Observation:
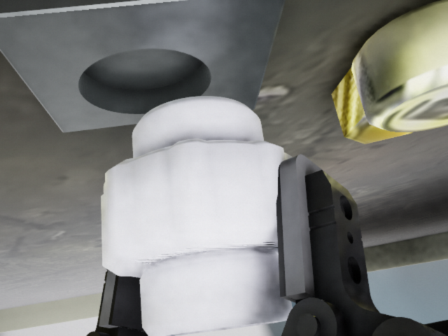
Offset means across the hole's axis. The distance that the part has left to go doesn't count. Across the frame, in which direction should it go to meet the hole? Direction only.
left
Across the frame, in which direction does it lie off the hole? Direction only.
right
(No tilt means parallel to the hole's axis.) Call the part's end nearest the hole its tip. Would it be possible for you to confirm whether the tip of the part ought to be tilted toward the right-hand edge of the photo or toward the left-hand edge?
It ought to be tilted toward the left-hand edge.
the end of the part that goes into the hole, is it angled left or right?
right
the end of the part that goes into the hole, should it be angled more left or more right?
left
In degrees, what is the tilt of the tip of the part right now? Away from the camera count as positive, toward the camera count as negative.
+4°
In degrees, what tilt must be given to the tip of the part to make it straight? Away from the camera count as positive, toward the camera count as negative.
-4°
